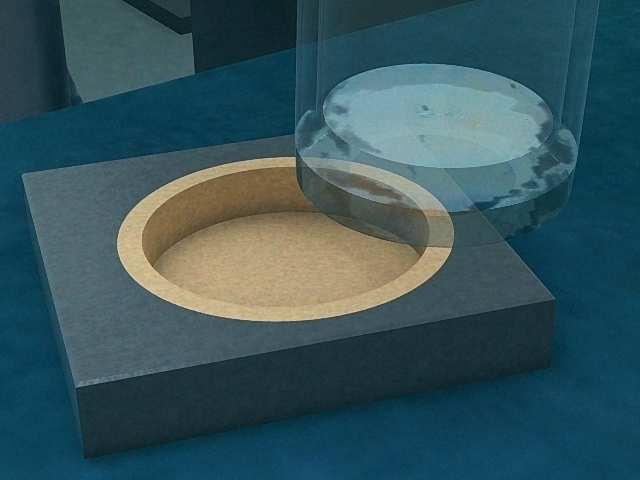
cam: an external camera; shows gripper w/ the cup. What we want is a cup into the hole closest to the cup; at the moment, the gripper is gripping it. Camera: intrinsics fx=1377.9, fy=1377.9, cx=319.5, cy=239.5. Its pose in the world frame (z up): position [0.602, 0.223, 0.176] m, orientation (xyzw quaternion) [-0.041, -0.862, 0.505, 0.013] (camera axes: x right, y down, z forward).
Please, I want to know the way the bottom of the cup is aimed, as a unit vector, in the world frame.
[0.04, -0.05, -1.00]
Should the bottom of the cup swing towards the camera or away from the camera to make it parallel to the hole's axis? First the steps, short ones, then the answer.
If it were straight, the cup would be seen about 63° from end-on
It's seen about 61° from end-on
Its upper end leans 63 - 61 = 2° towards the camera, so its bottom points away from the camera
Answer: towards
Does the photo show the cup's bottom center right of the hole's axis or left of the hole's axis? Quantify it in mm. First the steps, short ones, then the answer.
Bottom at (432,175), hole at (285,230)
Gap along the axis ≈ 7.0 mm
Pushed straight in, it lands at (432,201)
Its miss has a component of 146.3 px right
Scale that way ≈ 4.17 px/mm
Offset = 146.3 / 4.17 = 35.1 mm
Answer: right, 35.1 mm
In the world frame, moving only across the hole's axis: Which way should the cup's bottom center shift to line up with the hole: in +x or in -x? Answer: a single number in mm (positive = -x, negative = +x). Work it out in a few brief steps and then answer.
Move right ≈ -35.1 mm, along [-0.99, 0.11, 0.00]
Move away from the camera ≈ -14.2 mm, along [-0.11, -0.99, 0.00]
x: -35.1 × -0.99 + -14.2 × -0.11 = 36.3 mm
Answer: -36.3
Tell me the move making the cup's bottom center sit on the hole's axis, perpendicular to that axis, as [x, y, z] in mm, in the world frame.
[36.4, 10.4, 0.0]
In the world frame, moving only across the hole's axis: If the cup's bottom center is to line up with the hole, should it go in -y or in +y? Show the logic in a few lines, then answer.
Move right ≈ -35.1 mm, along [-0.99, 0.11, 0.00]
Move away from the camera ≈ -14.2 mm, along [-0.11, -0.99, 0.00]
y: -35.1 × 0.11 + -14.2 × -0.99 = 10.2 mm
Answer: +y
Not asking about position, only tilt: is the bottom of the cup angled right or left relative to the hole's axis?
left
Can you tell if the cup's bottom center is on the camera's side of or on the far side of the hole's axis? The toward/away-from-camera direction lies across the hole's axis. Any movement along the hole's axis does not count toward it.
far side
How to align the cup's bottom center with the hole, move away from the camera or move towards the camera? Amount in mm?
towards, 14.2 mm
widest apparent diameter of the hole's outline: 287 px
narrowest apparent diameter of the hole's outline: 140 px
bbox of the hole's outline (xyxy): [141, 166, 428, 306]
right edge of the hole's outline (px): (429,229)
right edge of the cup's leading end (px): (569,180)
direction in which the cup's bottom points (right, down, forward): [-0.02, 0.85, 0.53]
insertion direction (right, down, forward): [0.02, 0.87, 0.49]
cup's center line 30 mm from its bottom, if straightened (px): (435,59)
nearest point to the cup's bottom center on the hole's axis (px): (284,204)
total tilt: 4°
